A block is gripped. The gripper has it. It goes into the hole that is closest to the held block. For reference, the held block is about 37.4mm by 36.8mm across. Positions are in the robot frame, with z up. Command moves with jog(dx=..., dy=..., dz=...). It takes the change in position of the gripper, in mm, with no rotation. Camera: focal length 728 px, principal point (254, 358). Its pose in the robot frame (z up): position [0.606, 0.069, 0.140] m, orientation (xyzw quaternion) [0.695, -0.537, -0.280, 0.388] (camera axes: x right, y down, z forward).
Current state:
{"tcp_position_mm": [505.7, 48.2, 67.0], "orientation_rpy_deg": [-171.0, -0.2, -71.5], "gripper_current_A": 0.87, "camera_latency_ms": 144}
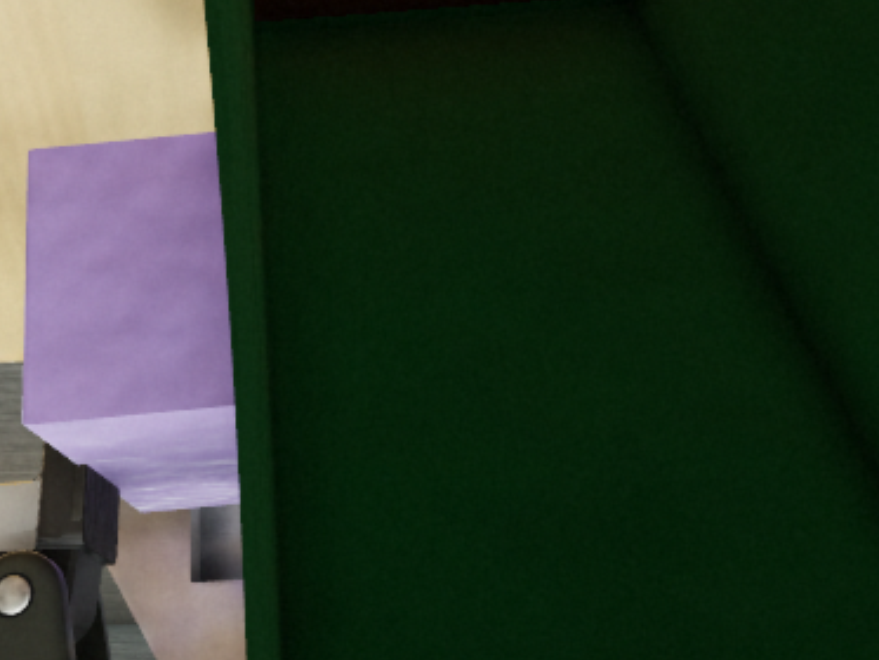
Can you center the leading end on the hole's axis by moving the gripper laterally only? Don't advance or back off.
jog(dx=3.9, dy=-10.8, dz=13.7)
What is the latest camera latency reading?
144 ms
